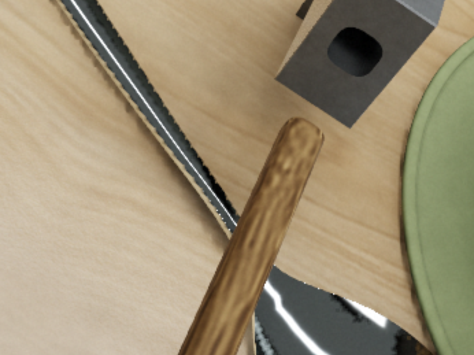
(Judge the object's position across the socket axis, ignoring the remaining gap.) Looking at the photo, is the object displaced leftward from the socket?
Yes

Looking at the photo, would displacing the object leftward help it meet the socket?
No

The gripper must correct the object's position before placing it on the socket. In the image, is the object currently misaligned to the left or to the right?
To the left

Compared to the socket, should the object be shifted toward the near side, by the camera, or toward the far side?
Toward the near side, 3 mm.

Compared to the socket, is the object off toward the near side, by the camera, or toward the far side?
Toward the far side, 3 mm.

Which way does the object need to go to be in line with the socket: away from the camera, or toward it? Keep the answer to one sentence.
It needs to go toward the camera.
